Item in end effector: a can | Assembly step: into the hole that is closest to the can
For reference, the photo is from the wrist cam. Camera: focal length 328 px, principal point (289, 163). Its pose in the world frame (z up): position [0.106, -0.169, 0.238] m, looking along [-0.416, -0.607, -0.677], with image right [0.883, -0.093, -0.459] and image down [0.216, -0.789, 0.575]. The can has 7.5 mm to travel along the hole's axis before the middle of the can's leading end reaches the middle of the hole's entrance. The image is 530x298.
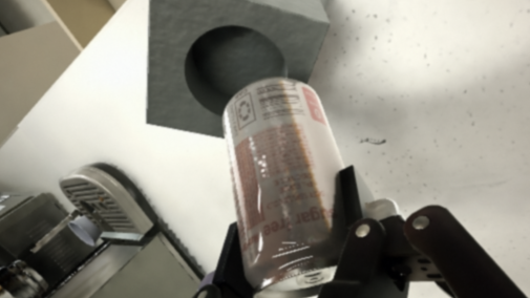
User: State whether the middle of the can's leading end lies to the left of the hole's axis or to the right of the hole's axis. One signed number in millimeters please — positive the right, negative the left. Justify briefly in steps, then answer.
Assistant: Leading end at (269, 106), hole at (236, 77)
Gap along the axis ≈ 7.5 mm
Pushed straight in, it lands at (269, 99)
Its miss has a component of 33.0 px to the right
Scale that way ≈ 1.69 px/mm
Offset = 33.0 / 1.69 = 19.5 mm
Answer: 19.5
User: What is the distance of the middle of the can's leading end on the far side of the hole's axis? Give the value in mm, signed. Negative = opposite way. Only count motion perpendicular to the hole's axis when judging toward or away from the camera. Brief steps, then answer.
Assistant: Leading end at (269, 106), hole at (236, 77)
Gap along the axis ≈ 7.5 mm
Pushed straight in, it lands at (269, 99)
Its miss has a component of 20.5 px further from the camera
Scale that way ≈ 1.49 px/mm
Offset = 20.5 / 1.49 = 13.8 mm
Answer: 13.8
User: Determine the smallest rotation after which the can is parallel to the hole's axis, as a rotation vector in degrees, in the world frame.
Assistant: [-13, -7, 7]
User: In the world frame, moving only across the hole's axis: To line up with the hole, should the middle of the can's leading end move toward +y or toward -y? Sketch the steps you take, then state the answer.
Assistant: Move to the right ≈ -19.5 mm, along [0.83, -0.18, -0.52]
Move further from the camera ≈ -13.7 mm, along [-0.20, -0.98, 0.01]
y: -19.5 × -0.18 + -13.7 × -0.98 = 16.9 mm
Answer: +y
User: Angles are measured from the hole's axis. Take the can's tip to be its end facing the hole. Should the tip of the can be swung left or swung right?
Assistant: It should be swung right.
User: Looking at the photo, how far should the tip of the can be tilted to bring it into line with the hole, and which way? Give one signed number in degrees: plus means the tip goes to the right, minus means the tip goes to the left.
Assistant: 10°
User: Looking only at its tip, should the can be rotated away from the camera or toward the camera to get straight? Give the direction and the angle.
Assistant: Away from the camera, 14°
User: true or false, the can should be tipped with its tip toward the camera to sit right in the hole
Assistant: false
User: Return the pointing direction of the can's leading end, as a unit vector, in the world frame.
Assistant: [-0.59, 0.35, -0.73]
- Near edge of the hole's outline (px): (236, 25)
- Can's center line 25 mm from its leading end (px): (278, 139)
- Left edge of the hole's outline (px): (184, 74)
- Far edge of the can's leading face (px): (266, 131)
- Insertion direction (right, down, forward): [-0.07, -0.68, 0.73]
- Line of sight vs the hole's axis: 28 degrees
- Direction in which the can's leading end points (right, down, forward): [-0.22, -0.82, 0.52]
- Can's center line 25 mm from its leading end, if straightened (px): (271, 131)
